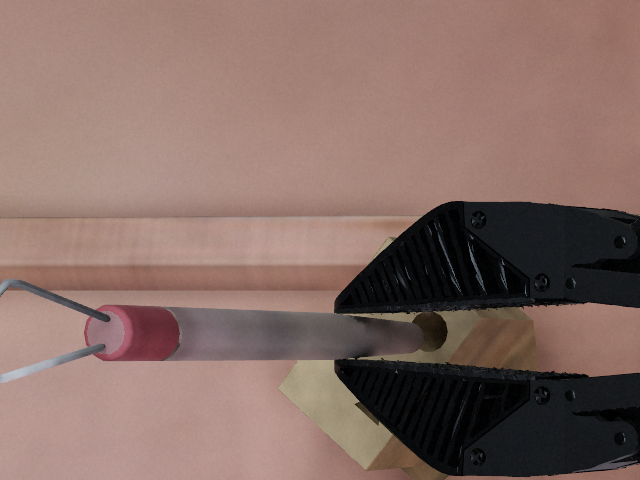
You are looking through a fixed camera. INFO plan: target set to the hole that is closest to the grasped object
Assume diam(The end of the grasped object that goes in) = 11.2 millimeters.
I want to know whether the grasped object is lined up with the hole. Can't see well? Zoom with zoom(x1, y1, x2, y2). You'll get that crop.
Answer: zoom(350, 270, 500, 420)
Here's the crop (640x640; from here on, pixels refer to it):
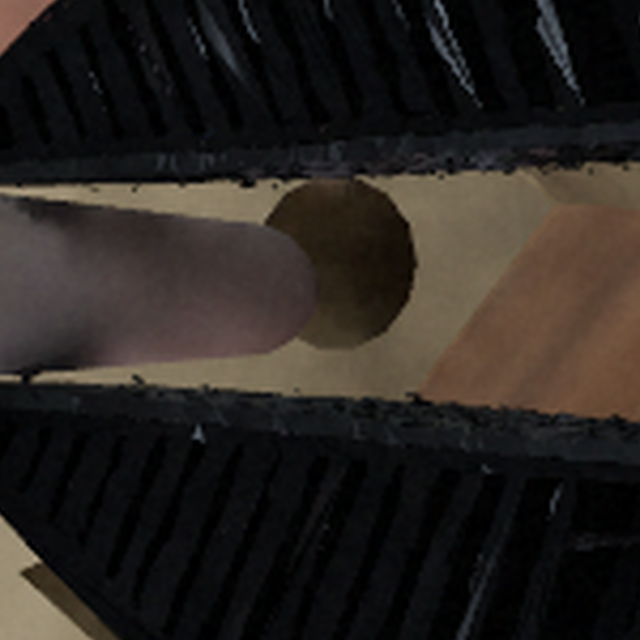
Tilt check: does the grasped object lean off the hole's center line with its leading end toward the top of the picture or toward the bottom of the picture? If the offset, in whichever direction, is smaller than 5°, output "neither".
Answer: neither
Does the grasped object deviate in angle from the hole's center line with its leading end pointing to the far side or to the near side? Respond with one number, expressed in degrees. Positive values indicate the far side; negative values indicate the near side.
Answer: 0.4
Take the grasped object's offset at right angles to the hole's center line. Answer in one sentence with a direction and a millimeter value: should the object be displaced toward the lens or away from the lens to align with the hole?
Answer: It should be displaced 1.7 mm away from the lens.
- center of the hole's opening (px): (335, 262)
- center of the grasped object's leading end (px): (277, 289)
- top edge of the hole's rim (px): (338, 173)
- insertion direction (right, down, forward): [0.44, 0.05, 0.90]
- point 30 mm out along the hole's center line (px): (154, 255)
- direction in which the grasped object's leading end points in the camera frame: [0.43, 0.05, 0.90]
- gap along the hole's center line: 13.7 mm
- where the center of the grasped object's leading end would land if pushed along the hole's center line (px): (357, 292)
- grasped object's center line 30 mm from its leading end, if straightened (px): (90, 284)
